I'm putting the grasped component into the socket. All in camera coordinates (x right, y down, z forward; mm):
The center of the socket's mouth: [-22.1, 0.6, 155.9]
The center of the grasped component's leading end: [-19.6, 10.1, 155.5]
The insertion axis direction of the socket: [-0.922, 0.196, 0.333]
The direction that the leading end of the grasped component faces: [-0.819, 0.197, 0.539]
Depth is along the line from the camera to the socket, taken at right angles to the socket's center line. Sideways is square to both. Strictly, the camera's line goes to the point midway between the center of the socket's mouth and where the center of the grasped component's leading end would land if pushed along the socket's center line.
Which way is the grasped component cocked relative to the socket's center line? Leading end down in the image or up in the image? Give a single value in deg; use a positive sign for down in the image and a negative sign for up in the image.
1
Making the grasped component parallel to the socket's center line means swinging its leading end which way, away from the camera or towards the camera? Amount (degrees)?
Towards, 13 degrees
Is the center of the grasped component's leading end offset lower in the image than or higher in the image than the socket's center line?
Lower
